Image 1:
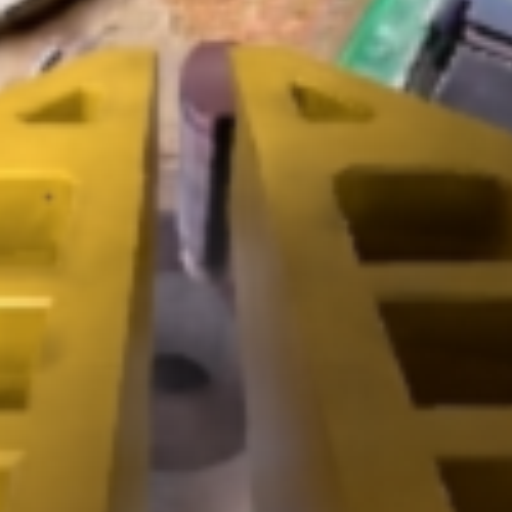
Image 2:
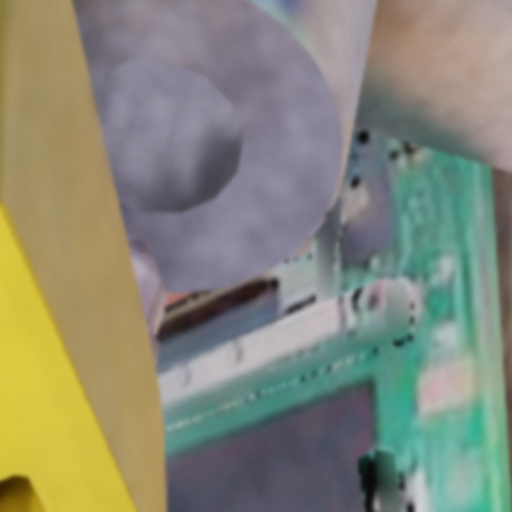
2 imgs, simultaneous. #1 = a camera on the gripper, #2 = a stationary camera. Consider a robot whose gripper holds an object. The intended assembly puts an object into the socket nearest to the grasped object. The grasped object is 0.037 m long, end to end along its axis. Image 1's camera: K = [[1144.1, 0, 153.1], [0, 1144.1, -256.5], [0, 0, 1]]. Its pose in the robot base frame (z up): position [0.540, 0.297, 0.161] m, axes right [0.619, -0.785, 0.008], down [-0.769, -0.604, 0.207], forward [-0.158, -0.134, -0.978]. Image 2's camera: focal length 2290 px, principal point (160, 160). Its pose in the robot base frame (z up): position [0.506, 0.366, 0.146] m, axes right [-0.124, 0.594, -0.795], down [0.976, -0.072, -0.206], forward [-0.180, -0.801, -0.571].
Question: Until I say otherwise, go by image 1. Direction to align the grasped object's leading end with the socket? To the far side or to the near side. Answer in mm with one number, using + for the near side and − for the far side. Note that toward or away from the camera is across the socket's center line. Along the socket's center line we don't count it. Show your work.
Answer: Image 1: leading end at (211, 279), socket at (173, 331)
Image 2: leading end at (135, 248), socket at (155, 138)
Let g be the gap along the axis, d the offset away from image 1's camera, and s the offset to the right in image 1
s ≈ 3.4 mm
In image 1 it looks 4.8 mm out along the axis: 0.36 g + 0.93 d - 0.03 s = 4.8
In image 2 it looks 7.2 mm out along the axis: 0.55 g + 0.35 d + 0.76 s = 7.2
Solving: g = 6.7 mm, d = 2.7 mm
Answer: +2.7

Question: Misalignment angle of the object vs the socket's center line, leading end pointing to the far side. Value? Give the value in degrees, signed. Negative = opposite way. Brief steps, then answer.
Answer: If it were straight, the object would be seen about 23° from end-on
It's seen about 23° from end-on
Its back end leans 23 - 23 = 0°
Answer: 0

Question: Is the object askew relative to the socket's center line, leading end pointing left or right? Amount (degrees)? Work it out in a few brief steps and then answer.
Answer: Leading end at (211, 279)
30 mm back along its center line: (220, 121)
If it were straight, that would be at (228, 120)
The difference has a component of 8.1 px left
At about 12.33 px/mm, that's 8.1 / 12.33 = 0.7 mm
Its back end leans asin(0.7 / 30) = 1° that way, so its leading end points right
Answer: right, 1°
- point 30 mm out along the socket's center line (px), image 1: (182, 187)
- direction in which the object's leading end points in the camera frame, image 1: [0.01, 0.74, 0.67]
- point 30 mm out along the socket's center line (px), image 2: (64, 418)
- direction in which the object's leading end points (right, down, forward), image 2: [0.16, -0.51, 0.84]
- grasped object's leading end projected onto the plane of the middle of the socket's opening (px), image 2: (153, 191)
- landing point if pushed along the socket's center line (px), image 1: (208, 308)
